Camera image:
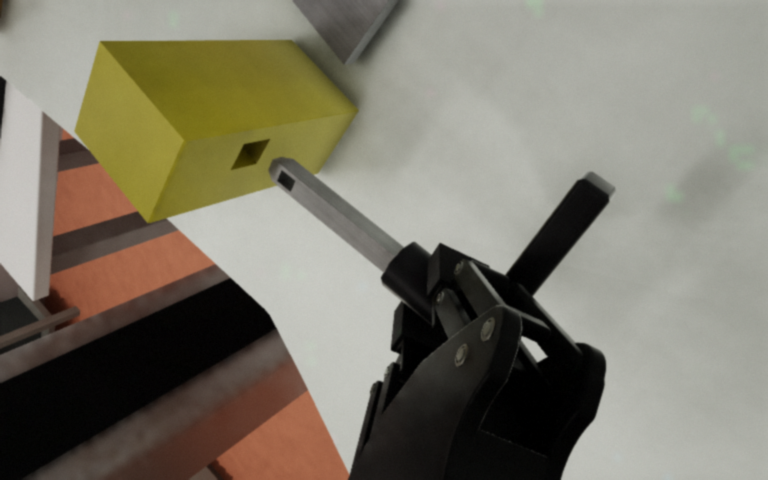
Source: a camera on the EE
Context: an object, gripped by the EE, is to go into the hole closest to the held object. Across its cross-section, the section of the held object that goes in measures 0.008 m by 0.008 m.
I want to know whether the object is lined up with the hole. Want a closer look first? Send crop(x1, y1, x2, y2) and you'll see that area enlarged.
crop(190, 60, 370, 240)
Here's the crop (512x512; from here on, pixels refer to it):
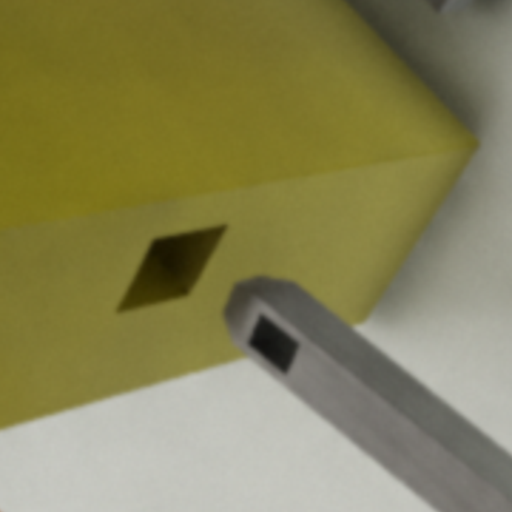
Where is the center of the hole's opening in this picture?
(172, 268)
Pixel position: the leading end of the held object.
(240, 294)
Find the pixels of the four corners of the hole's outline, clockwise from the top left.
(153, 239), (228, 224), (189, 295), (115, 313)
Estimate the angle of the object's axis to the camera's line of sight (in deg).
63°
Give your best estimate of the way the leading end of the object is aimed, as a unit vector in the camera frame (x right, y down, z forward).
[-0.76, -0.61, 0.24]
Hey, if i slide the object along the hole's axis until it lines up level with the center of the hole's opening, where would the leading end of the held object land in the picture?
(177, 222)
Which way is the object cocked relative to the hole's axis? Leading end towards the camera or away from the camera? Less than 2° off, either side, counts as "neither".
away
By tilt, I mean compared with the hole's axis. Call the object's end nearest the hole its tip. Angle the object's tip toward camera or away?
toward
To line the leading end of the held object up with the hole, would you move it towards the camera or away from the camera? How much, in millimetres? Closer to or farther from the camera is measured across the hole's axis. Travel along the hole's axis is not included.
away, 8.8 mm
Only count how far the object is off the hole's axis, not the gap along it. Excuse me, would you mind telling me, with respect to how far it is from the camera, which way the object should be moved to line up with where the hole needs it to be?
Farther from the camera
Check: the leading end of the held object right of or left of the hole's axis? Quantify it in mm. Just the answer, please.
right, 4.4 mm
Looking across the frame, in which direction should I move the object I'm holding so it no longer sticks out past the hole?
To the left.
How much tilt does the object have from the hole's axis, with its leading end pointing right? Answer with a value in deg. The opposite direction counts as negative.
-9
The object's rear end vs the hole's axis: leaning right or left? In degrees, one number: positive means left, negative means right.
-9
